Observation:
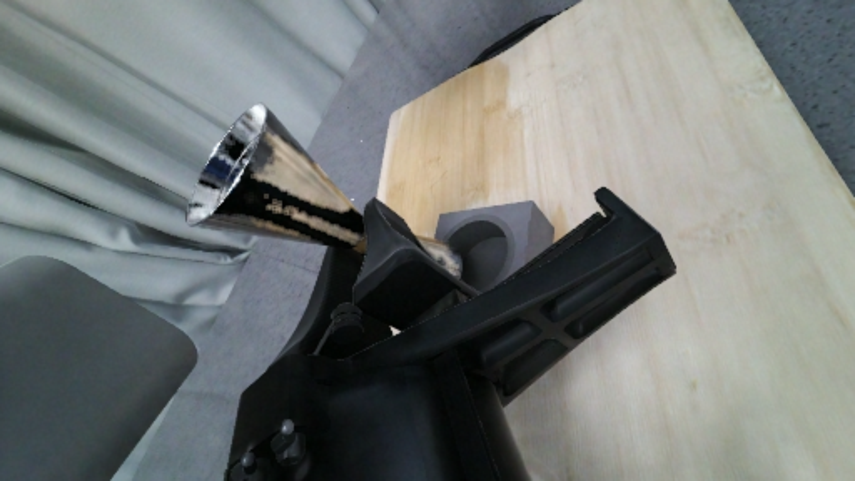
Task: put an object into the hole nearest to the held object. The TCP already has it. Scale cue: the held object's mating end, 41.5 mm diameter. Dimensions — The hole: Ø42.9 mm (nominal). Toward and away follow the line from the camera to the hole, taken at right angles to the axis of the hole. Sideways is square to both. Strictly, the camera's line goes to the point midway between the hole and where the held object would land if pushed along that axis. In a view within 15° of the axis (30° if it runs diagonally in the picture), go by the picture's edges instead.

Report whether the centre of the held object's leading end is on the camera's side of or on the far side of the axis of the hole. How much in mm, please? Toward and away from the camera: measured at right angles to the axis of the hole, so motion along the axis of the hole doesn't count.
11.2 mm to the far side
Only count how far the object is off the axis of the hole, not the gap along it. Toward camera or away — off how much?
11.2 mm away from the camera.
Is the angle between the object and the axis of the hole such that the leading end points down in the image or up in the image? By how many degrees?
2° up
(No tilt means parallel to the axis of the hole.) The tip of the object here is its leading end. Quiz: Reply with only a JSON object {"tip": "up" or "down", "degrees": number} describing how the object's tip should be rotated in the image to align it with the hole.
{"tip": "down", "degrees": 2}
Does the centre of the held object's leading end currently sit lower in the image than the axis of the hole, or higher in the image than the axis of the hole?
lower
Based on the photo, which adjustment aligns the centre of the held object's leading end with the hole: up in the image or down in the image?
up
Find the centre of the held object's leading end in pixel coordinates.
[430, 274]
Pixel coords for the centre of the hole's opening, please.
[471, 255]
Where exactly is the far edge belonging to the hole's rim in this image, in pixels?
[447, 240]
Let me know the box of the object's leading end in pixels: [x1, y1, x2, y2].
[402, 239, 462, 310]
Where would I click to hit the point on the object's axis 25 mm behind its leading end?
[400, 257]
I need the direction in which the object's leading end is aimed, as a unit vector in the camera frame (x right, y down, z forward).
[0.61, 0.39, 0.69]
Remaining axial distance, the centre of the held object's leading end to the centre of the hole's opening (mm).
6.8 mm
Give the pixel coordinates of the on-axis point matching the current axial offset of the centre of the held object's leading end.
[465, 250]
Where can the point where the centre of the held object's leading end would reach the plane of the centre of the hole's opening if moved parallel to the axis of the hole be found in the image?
[437, 278]
